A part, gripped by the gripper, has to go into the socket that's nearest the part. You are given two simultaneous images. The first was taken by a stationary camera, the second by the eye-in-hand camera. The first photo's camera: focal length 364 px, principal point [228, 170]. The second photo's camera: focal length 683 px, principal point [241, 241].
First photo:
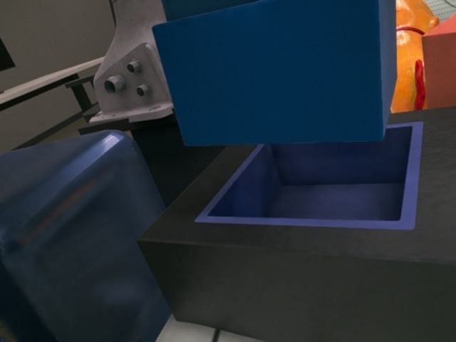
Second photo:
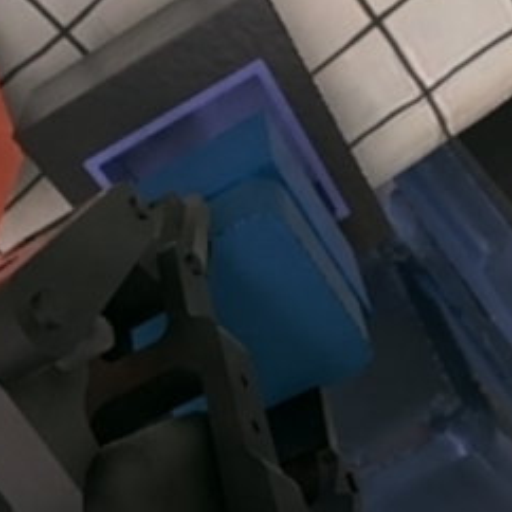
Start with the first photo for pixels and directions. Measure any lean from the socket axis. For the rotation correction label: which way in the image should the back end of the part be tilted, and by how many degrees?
Left, 5°
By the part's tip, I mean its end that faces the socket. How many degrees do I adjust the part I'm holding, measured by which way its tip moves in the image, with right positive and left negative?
5°
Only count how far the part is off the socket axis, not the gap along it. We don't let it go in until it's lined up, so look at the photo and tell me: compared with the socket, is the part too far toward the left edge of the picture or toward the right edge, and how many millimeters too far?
Toward the left edge, 1.1 mm
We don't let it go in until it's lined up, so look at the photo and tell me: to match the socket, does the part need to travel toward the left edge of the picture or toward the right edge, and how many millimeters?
Toward the right edge, 1.1 mm
